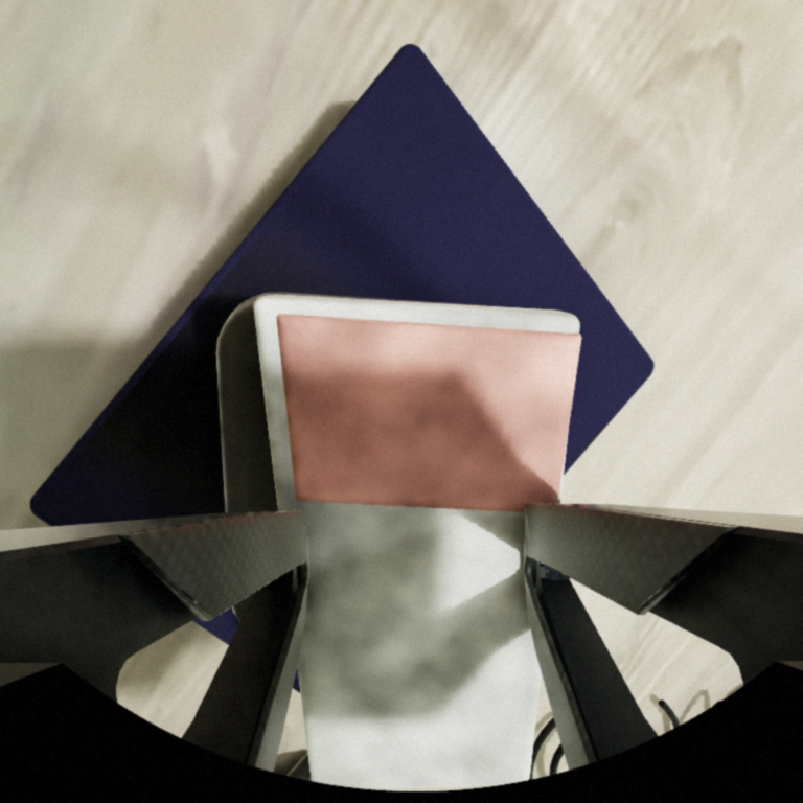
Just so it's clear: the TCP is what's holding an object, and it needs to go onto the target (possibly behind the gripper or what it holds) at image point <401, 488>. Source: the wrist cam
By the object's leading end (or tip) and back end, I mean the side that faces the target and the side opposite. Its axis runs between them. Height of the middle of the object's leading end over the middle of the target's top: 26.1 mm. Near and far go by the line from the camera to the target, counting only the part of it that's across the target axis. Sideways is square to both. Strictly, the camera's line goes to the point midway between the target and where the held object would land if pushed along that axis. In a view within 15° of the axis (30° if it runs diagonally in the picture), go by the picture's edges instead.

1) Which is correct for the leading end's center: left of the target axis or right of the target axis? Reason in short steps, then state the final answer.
Leading end at (425, 550), target at (401, 488)
Gap along the axis ≈ 26.1 mm
Pushed straight on, it lands at (397, 488)
Its miss has a component of 3.2 px left
Scale that way ≈ 4.11 px/mm
Offset = 3.2 / 4.11 = 0.8 mm
Answer: left
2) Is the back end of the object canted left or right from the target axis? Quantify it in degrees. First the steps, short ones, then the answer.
Leading end at (425, 550)
10 mm back along its center line: (426, 581)
If it were straight, that would be at (439, 582)
The difference has a component of 11.5 px left
At about 5.76 px/mm, that's 11.5 / 5.76 = 2.0 mm
Its back end leans asin(2.0 / 10) = 12° that way, so its leading end points right
Answer: left, 12°
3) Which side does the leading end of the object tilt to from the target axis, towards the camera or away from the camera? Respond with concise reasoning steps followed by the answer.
Leading end at (425, 550)
10 mm back along its center line: (426, 581)
If it were straight, that would be at (439, 582)
The difference has a component of 5.8 px towards the camera
At about 4.64 px/mm, that's 5.8 / 4.64 = 1.2 mm
Its back end leans asin(1.2 / 10) = 7° that way, so its leading end points away from the camera
Answer: away
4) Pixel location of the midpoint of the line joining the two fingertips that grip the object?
(418, 549)
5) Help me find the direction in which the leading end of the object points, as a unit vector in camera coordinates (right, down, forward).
[0.02, -0.26, 0.97]
